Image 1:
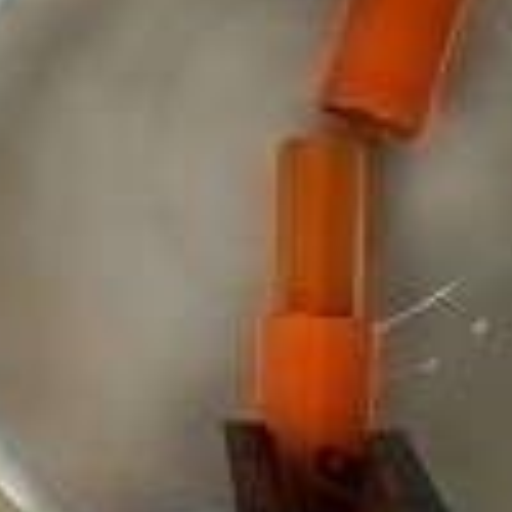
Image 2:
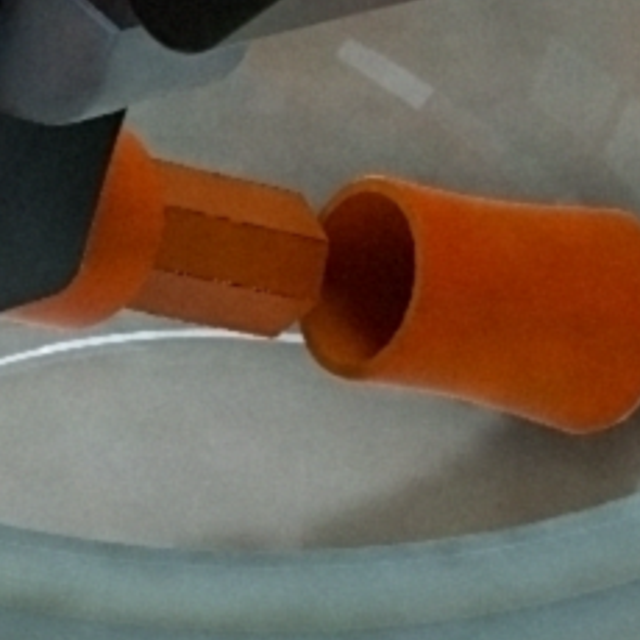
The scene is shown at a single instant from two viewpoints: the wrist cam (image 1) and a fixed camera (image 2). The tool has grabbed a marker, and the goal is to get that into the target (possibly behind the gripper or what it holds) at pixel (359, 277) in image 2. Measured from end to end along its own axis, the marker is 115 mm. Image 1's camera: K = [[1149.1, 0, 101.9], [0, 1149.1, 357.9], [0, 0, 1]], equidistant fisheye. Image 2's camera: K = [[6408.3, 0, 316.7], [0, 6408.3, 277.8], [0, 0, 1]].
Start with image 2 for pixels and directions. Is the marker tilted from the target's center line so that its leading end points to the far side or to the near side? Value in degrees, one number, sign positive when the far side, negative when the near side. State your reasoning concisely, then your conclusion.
Leading end at [264, 262]
20 mm back along its center line: [125, 231]
If it were straight, that would be at [76, 227]
The difference has a component of 41.0 px to the near side
At about 7.09 px/mm, that's 41.0 / 7.09 = 5.8 mm
Its back end leans asin(5.8 / 20) = 17° that way, so its leading end points to the far side
So: 17
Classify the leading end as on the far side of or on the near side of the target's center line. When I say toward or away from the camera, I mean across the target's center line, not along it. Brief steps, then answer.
Image 2: leading end at [264, 262], target at [359, 277]
Image 1: leading end at [322, 146], target at [369, 121]
Let g be the gap along the axis, d the offset away from image 2's camera, and s the offset downward in image 2
s ≈ 0.2 mm
In image 2 it looks 8.2 mm out along the axis: 0.79 g + 0.62 d = 8.2
In image 1 it looks -5.8 mm across the axis (right is positive): -0.96 d + 0.3 s = -5.8
Solving: g = 5.6 mm, d = 6.1 mm
So: far side
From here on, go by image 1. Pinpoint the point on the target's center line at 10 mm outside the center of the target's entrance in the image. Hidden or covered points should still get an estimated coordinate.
[350, 183]
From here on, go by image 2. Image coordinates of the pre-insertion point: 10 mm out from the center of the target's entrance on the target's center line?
[267, 260]
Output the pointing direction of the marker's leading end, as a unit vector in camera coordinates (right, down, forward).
[0.57, 0.12, 0.82]
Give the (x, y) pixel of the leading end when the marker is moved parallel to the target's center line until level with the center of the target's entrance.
[315, 271]
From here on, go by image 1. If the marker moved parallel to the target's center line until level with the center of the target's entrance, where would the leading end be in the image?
[332, 112]
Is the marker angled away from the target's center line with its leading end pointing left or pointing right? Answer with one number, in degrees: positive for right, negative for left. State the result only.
-16
